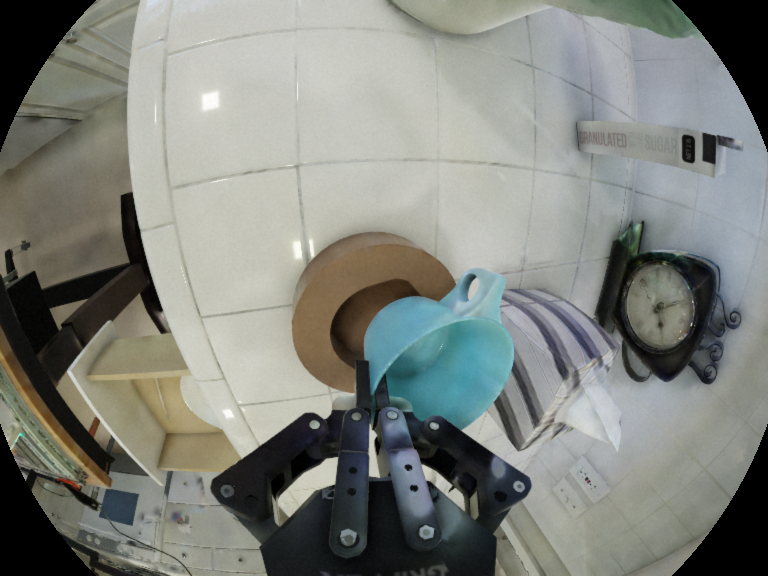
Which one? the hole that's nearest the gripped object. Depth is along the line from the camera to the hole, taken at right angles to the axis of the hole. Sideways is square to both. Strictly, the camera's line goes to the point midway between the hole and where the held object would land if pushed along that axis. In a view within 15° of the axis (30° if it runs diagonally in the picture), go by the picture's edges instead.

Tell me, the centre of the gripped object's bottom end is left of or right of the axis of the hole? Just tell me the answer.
right

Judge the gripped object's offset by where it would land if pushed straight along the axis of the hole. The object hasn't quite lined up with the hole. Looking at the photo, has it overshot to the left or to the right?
It has overshot to the right.

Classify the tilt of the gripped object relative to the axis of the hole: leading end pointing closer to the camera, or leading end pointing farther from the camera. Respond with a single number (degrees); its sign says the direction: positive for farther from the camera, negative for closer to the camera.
1
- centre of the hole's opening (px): [382, 330]
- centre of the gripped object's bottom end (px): [406, 336]
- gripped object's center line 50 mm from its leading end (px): [437, 375]
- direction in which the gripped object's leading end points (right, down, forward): [-0.33, -0.36, 0.87]
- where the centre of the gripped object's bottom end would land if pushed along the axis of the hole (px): [400, 326]
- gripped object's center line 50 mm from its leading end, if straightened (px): [433, 379]
